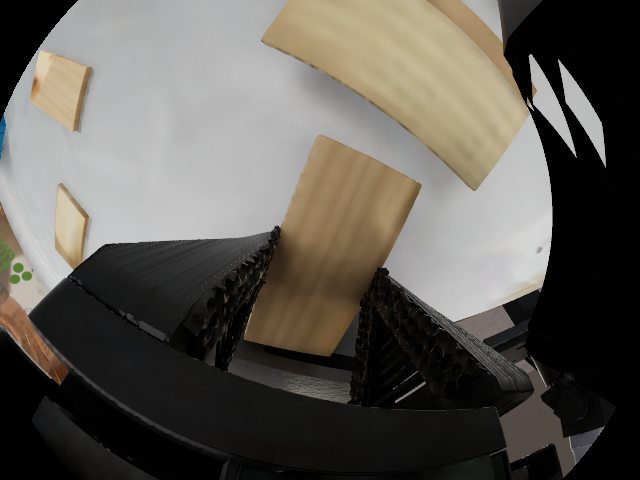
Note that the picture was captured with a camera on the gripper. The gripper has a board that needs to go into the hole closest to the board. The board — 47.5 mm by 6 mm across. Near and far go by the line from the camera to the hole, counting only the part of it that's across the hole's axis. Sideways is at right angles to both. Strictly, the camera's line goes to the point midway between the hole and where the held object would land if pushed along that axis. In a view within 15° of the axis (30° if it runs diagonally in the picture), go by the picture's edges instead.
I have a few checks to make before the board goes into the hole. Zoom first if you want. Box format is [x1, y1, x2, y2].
[70, 50, 440, 420]
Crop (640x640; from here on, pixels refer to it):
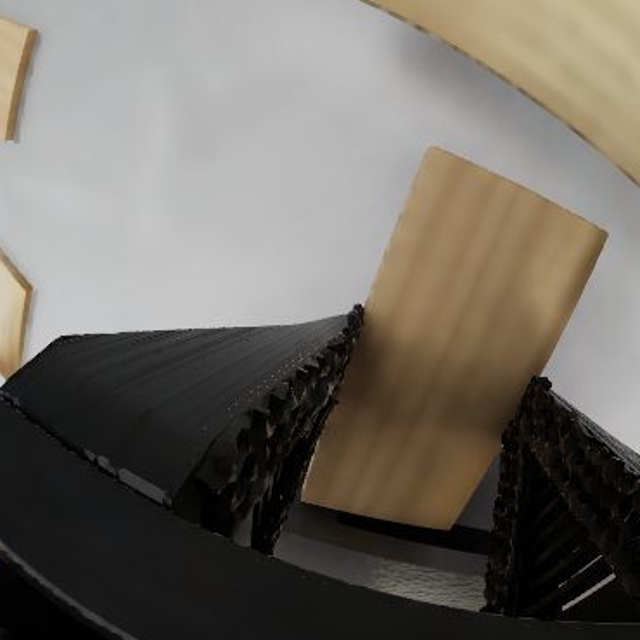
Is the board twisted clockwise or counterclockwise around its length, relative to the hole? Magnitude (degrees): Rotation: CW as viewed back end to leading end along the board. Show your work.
Across its leading end, its midline runs from (301, 494) to (448, 525)
Matched to the hole, that would run from (301, 490) to (448, 529)
So it's rolled about 5° counterclockwise
Answer: counterclockwise, 5 degrees
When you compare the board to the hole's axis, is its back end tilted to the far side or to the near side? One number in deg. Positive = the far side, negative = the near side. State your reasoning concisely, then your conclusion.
If it were straight, the board would be seen about 34° from end-on
It's seen about 47° from end-on
Its back end leans 47 - 34 = 13° to the far side, so its leading end points to the near side
Answer: 13
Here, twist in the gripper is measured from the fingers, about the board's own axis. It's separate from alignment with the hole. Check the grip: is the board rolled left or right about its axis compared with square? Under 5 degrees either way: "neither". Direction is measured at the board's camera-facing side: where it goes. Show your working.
Across its leading end, its midline runs from (301, 494) to (448, 525)
Square in the fingers, that would run from (303, 486) to (449, 533)
So it's rolled about 9° right
Answer: right
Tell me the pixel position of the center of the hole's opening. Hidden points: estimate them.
(418, 529)
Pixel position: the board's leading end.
(377, 512)
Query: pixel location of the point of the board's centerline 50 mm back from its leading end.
(442, 376)
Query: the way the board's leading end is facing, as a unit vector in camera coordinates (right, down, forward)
[-0.38, 0.88, 0.28]
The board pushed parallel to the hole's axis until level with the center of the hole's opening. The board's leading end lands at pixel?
(375, 515)
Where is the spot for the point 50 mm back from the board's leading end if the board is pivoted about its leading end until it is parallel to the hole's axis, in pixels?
(443, 403)
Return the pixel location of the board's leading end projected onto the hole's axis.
(420, 526)
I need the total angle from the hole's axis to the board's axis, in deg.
13 degrees
